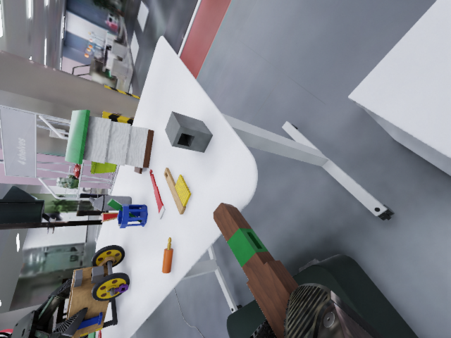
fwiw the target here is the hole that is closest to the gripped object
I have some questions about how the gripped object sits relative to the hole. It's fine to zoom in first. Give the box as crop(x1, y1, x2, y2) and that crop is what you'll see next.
crop(130, 70, 340, 280)
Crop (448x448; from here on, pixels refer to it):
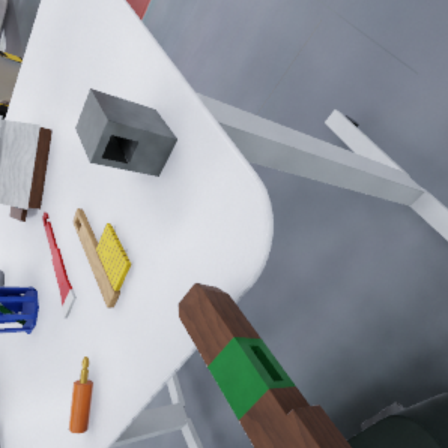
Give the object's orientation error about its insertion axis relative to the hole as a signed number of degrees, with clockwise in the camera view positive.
12°
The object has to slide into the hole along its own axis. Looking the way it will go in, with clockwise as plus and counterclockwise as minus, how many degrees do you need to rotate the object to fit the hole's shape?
-12°
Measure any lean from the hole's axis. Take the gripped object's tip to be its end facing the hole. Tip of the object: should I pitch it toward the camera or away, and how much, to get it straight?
Toward, 2°
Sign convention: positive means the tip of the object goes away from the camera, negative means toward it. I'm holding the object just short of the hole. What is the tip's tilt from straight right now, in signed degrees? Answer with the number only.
2
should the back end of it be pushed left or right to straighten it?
left
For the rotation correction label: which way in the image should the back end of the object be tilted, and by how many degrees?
Left, 4°
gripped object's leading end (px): (197, 295)
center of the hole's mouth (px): (120, 149)
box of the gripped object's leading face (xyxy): [176, 281, 218, 308]
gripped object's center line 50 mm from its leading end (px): (266, 400)
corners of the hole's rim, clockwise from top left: (111, 134), (139, 141), (128, 163), (101, 158)
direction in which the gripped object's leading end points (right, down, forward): [-0.48, -0.58, 0.66]
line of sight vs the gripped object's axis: 58°
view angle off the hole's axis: 36°
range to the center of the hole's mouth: 25.2 cm
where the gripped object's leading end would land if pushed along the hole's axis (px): (119, 149)
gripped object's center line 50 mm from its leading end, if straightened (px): (257, 407)
